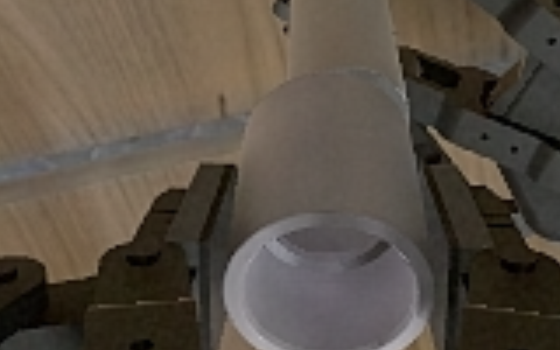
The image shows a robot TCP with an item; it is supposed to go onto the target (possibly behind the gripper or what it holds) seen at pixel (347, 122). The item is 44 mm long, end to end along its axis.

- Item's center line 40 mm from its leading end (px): (328, 280)
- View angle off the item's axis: 33.3°
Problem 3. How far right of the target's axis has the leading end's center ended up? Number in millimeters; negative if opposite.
-4.4
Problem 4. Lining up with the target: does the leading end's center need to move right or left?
Right
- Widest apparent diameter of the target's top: 125 px
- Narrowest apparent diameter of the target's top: 103 px
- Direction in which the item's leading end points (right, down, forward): [0.05, -0.49, 0.87]
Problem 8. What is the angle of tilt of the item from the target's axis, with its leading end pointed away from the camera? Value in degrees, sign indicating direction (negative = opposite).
+1.8
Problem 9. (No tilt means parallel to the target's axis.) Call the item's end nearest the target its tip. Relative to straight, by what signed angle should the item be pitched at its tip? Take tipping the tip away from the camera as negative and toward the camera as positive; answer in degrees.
+1.8°
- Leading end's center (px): (326, 144)
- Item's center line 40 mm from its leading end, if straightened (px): (331, 285)
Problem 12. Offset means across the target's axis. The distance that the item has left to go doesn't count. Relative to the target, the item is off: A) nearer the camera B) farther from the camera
A
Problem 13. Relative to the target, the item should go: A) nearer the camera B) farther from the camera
B
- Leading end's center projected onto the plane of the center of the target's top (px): (326, 117)
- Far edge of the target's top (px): (349, 173)
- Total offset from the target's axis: 4.8 mm
